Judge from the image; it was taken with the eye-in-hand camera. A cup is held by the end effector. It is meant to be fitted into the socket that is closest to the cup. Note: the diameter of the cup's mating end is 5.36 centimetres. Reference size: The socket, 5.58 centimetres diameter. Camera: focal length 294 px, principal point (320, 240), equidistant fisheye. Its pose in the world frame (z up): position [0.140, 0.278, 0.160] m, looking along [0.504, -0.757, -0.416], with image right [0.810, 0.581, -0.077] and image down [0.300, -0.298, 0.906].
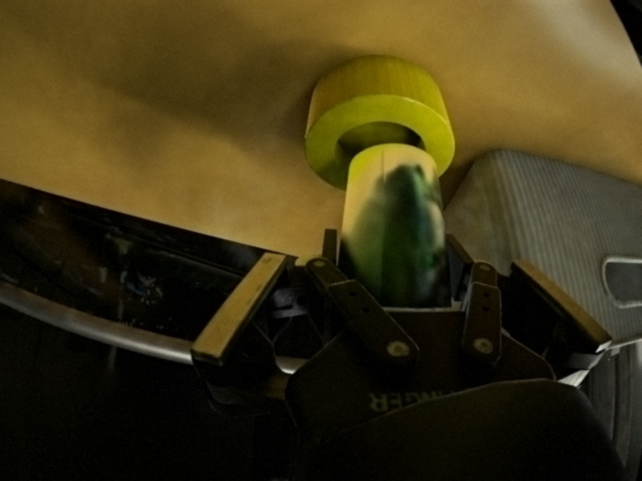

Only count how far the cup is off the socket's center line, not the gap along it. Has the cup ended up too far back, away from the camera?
Yes
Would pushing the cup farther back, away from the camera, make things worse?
Yes
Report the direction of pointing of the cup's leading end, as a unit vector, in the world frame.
[-0.11, 0.14, -0.98]
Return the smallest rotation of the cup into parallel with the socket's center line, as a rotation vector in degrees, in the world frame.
[-8, -6, 0]
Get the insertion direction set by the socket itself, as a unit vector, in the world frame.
[0.00, 0.00, -1.00]
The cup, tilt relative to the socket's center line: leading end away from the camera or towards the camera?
Towards
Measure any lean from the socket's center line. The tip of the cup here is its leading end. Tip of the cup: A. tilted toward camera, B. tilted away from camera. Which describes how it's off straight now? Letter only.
A
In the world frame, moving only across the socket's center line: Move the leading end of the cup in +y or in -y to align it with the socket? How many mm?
-y, 3.7 mm
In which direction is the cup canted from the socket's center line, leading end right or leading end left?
Right
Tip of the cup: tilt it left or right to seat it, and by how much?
Left by 2°
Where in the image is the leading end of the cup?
(392, 164)
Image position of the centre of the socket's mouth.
(380, 155)
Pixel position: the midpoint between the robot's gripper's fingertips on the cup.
(388, 243)
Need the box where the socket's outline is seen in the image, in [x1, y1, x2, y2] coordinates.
[333, 121, 425, 183]
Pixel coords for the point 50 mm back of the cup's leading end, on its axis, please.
(393, 246)
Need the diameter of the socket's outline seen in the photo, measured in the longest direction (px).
93 px
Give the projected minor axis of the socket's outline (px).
61 px
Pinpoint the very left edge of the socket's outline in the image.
(334, 158)
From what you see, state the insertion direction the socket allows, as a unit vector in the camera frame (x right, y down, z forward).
[0.08, -0.91, 0.42]
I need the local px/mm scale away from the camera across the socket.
1.1
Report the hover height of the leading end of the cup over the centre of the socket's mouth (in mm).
4.7 mm
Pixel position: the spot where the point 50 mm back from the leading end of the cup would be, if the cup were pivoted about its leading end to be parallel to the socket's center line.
(397, 240)
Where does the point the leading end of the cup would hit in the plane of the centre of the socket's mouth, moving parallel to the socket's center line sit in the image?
(392, 158)
